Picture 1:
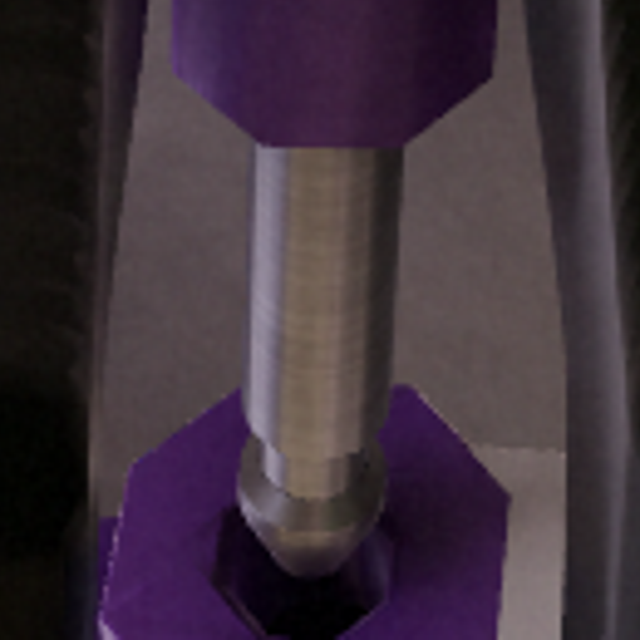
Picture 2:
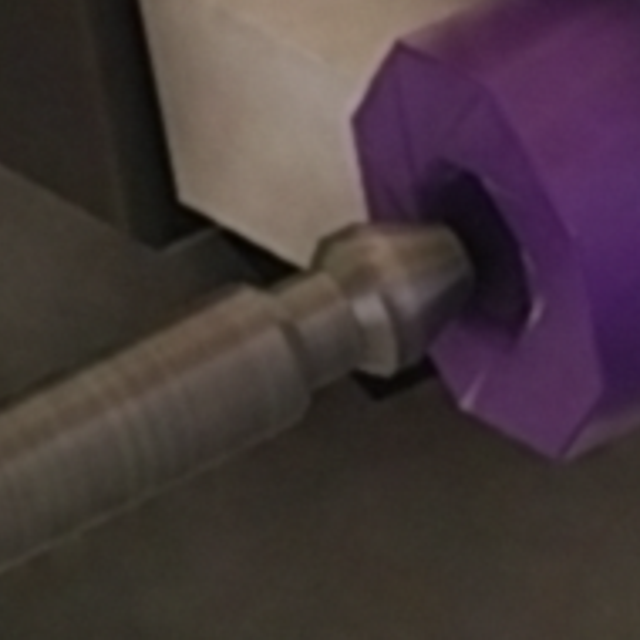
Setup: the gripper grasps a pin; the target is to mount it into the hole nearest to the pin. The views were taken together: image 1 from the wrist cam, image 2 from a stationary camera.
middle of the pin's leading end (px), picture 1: (309, 547)
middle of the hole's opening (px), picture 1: (309, 557)
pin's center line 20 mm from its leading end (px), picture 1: (320, 286)
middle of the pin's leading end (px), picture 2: (456, 255)
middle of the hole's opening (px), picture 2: (475, 250)
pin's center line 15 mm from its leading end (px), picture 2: (211, 378)
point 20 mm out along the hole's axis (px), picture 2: (159, 403)
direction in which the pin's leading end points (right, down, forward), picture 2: [0.85, -0.40, 0.35]
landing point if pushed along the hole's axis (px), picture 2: (473, 247)
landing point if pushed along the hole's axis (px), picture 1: (311, 560)
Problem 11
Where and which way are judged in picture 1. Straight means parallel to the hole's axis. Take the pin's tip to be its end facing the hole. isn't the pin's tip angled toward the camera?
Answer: yes
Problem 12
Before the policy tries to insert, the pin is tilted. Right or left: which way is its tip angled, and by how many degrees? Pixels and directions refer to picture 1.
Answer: Left, 6 degrees
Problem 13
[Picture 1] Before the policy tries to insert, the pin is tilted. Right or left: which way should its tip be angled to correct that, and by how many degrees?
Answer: Right, 6 degrees
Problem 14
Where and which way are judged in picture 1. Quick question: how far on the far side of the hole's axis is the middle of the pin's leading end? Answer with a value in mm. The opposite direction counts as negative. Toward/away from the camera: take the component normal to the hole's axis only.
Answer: -0.2
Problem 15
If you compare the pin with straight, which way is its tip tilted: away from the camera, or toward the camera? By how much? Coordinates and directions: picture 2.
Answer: Toward the camera, 6 degrees
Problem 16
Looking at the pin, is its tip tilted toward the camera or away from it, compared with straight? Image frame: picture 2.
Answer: toward
